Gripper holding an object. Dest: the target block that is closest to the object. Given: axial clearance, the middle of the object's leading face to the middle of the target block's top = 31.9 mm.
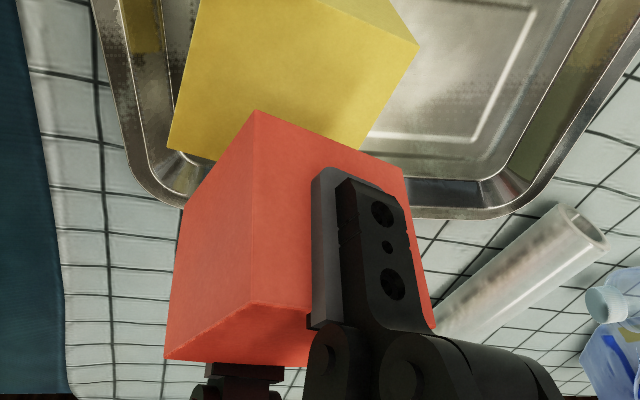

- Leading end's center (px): x=289, y=187
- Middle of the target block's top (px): x=285, y=100
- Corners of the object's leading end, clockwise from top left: x=255, y=106, x=402, y=167, x=310, y=237, x=183, y=205
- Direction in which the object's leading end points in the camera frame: [-0.07, -0.84, 0.54]
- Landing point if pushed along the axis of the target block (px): x=286, y=130
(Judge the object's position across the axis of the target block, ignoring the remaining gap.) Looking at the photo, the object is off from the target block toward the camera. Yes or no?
No
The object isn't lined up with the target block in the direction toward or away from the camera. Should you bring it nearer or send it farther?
Nearer
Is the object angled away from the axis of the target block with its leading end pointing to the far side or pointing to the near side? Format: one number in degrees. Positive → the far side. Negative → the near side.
-14
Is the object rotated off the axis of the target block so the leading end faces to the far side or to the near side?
Near side
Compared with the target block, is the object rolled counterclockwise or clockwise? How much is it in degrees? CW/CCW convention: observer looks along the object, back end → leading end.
Clockwise, 9 degrees
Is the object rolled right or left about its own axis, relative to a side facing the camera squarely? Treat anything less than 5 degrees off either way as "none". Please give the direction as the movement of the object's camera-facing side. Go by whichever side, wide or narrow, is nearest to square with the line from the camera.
Right
